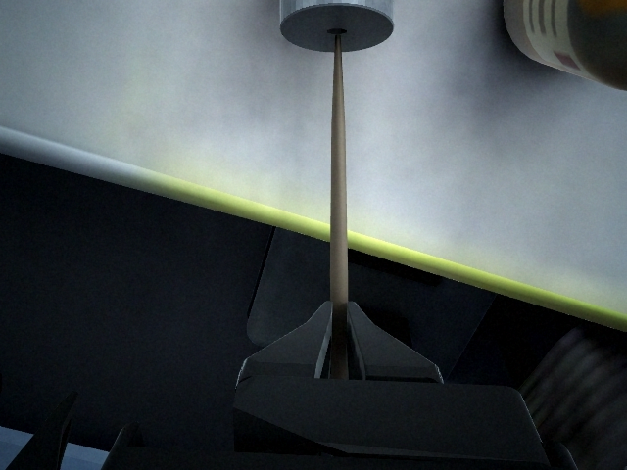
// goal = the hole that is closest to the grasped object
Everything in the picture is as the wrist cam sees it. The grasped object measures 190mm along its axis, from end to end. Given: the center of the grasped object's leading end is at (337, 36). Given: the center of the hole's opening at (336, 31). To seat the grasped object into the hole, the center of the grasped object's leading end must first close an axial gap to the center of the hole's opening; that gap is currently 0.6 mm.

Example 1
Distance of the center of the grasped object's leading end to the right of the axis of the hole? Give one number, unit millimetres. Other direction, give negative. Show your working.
Leading end at (337, 36), hole at (336, 31)
Gap along the axis ≈ 0.6 mm
Pushed straight in, it lands at (337, 34)
Its miss has a component of 1.2 px to the right
Scale that way ≈ 2.55 px/mm
Offset = 1.2 / 2.55 = 0.5 mm
=> 0.5
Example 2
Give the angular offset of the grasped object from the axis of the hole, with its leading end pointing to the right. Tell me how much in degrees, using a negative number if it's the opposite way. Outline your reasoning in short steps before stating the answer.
Leading end at (337, 36)
50 mm back along its center line: (338, 163)
If it were straight, that would be at (336, 162)
The difference has a component of 2.0 px to the right
At about 2.51 px/mm, that's 2.0 / 2.51 = 0.8 mm
Its back end leans asin(0.8 / 50) = 1° that way, so its leading end points to the left
=> -1
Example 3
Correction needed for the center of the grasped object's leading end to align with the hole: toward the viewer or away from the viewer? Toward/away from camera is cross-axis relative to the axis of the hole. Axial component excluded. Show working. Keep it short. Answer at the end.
Leading end at (337, 36), hole at (336, 31)
Gap along the axis ≈ 0.6 mm
Pushed straight in, it lands at (337, 34)
Its miss has a component of 3.1 px away from the viewer
Scale that way ≈ 1.06 px/mm
Offset = 3.1 / 1.06 = 2.9 mm
=> Toward
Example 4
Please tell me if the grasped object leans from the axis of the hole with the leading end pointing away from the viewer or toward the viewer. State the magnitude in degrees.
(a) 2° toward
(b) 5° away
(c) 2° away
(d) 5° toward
d
